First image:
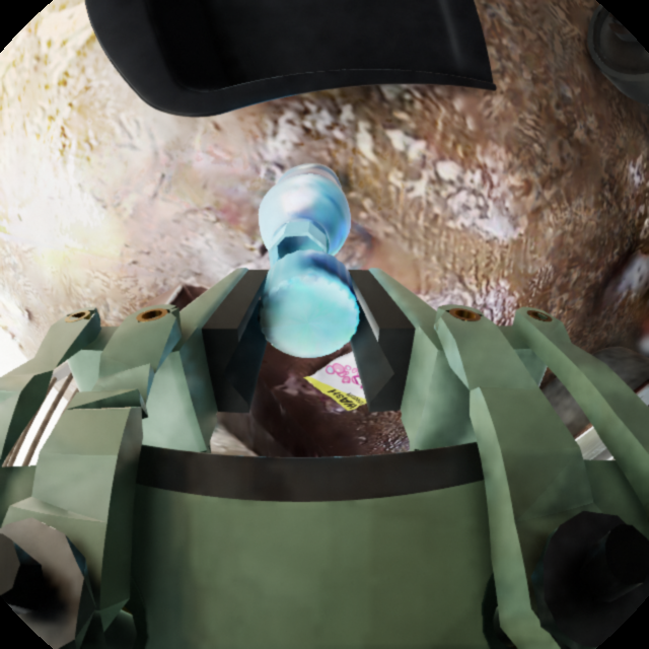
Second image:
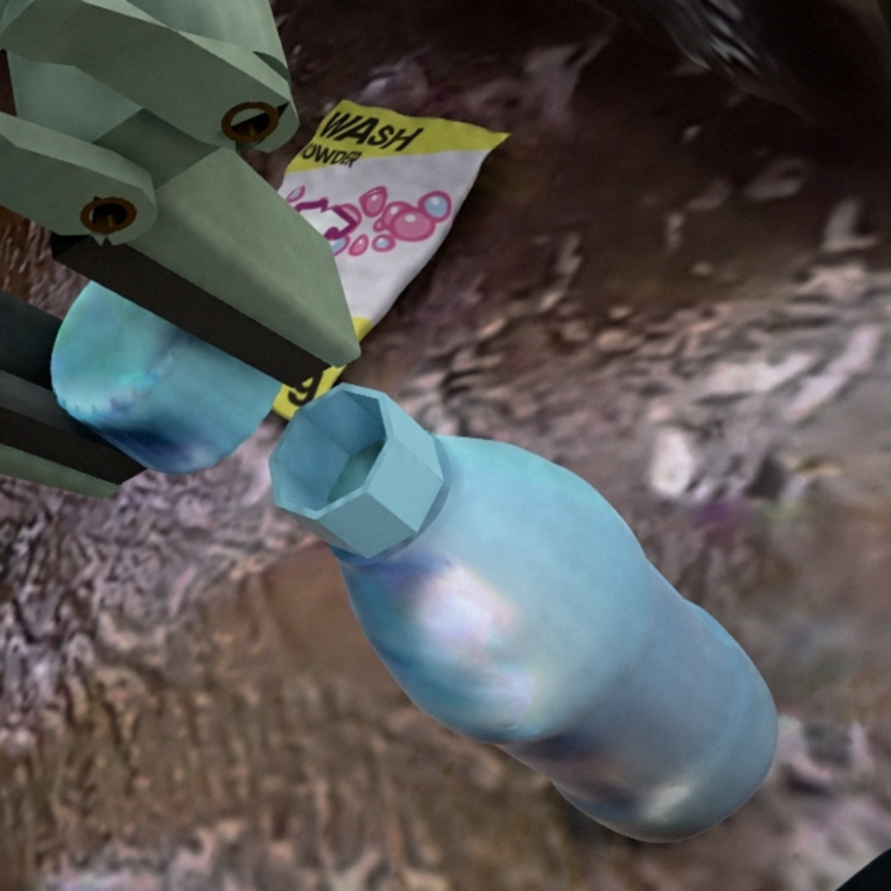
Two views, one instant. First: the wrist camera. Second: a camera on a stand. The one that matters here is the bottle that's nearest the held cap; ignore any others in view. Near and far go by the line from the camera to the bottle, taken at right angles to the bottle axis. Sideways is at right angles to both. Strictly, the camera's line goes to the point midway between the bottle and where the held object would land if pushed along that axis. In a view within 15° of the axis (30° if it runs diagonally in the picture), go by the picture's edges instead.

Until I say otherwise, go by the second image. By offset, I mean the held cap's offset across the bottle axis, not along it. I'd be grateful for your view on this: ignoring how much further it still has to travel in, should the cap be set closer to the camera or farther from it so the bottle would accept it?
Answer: closer
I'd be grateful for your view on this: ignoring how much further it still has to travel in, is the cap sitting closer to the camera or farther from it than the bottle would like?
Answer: farther
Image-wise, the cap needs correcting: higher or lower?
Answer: Higher
